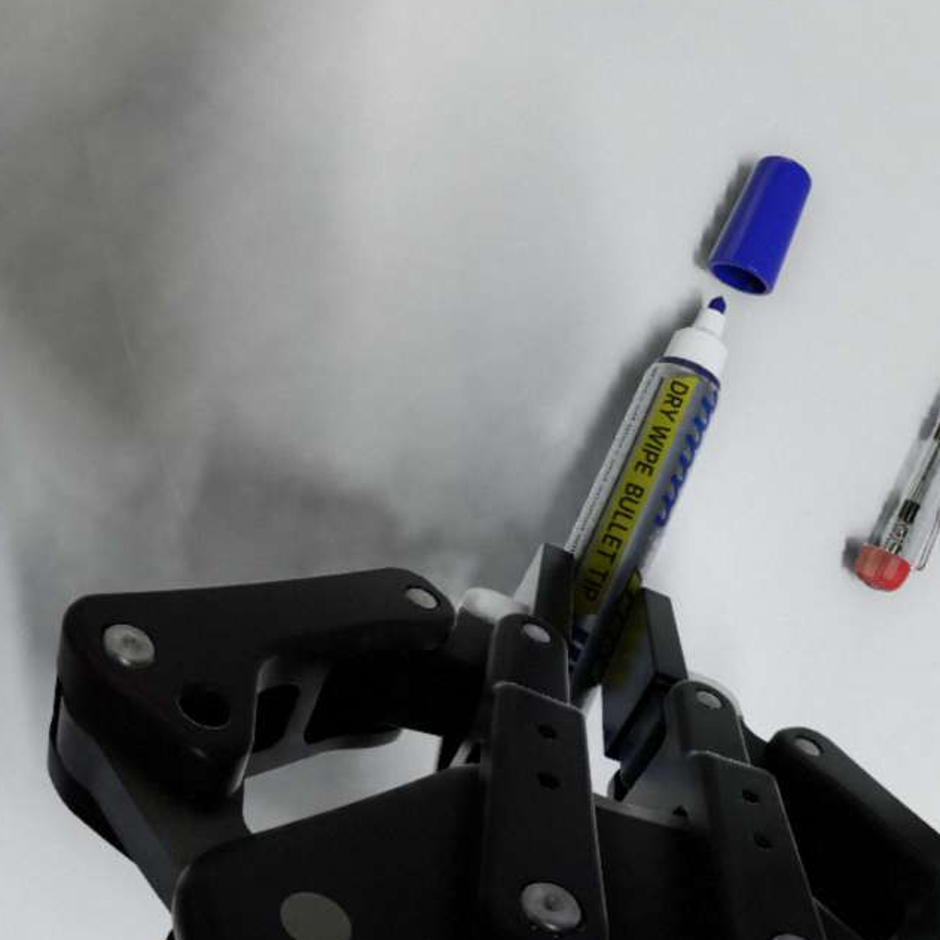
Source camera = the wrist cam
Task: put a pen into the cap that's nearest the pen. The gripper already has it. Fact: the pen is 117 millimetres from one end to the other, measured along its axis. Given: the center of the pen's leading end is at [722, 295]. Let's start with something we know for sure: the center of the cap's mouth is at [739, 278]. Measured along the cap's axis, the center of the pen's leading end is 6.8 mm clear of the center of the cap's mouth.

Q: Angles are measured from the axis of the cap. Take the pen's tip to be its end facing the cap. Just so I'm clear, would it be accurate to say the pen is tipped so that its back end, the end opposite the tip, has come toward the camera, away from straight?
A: Yes
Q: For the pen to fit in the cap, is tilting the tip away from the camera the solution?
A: No
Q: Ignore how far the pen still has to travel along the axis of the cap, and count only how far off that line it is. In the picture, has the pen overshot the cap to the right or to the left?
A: It has overshot to the left.
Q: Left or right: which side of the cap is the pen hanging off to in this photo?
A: left
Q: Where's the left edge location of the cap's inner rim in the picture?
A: [712, 267]
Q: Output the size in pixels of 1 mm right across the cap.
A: 3.7
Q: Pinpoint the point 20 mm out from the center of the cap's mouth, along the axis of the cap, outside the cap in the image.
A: [710, 344]
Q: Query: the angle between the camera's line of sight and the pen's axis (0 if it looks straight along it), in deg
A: 59
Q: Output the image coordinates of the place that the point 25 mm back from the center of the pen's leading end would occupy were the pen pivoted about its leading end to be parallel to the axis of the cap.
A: [684, 380]
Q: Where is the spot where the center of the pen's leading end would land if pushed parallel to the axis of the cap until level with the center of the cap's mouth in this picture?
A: [731, 272]
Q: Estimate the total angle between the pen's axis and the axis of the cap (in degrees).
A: 12
